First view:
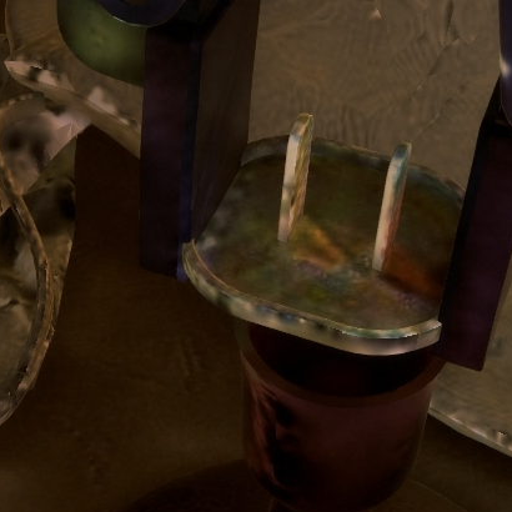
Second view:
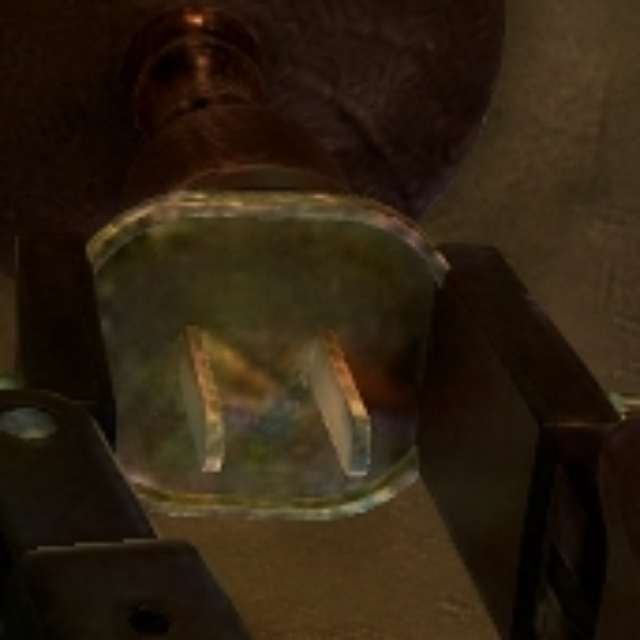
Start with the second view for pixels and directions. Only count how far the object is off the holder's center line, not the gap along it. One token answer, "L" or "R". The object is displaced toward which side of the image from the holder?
L
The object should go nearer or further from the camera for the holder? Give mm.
Further, 1.5 mm.
